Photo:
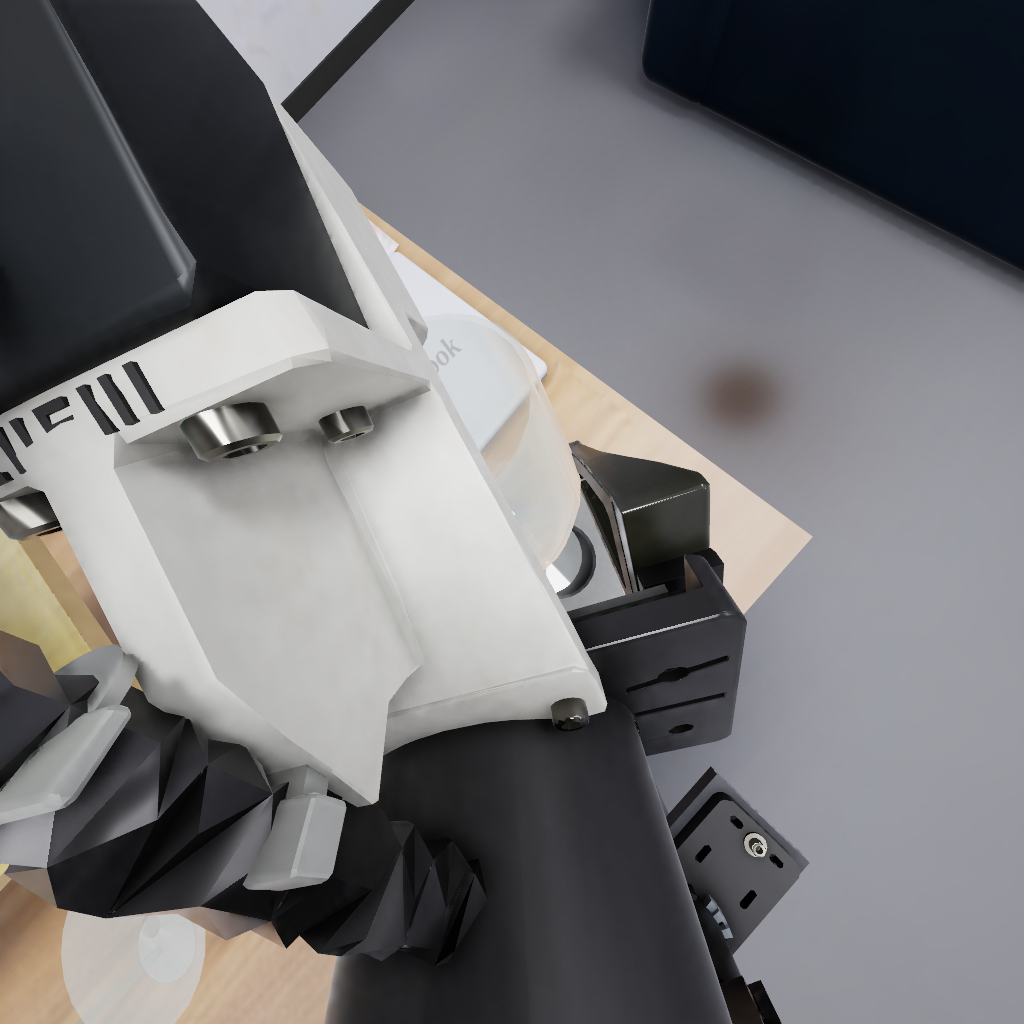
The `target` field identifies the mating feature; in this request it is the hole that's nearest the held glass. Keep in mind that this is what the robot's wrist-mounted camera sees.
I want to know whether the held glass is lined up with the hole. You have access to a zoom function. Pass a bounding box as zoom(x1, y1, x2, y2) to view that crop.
zoom(460, 450, 640, 630)
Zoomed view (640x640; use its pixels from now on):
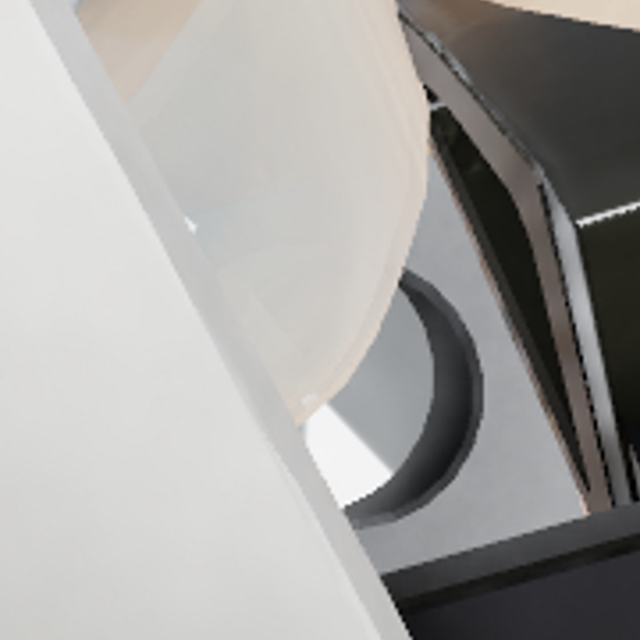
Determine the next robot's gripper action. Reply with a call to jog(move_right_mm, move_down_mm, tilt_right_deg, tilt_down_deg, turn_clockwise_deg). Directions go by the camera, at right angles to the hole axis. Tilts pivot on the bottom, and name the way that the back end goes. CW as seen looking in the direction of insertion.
jog(10.5, 2.8, 6, 9, 0)
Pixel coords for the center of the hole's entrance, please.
(344,389)
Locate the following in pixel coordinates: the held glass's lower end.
(294,375)
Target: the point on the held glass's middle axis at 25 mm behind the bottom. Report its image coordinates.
(274,352)
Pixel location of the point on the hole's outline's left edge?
(207,389)
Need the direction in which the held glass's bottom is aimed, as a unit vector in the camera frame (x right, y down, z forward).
[0.24, 0.30, 0.92]
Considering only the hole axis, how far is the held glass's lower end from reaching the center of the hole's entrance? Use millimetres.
Unclear from nearly end-on: probably 2 to 32 mm. A side view would settle it.
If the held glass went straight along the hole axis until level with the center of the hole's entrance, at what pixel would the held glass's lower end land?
(297,377)
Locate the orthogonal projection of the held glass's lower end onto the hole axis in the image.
(343,388)
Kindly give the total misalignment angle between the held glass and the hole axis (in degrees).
11
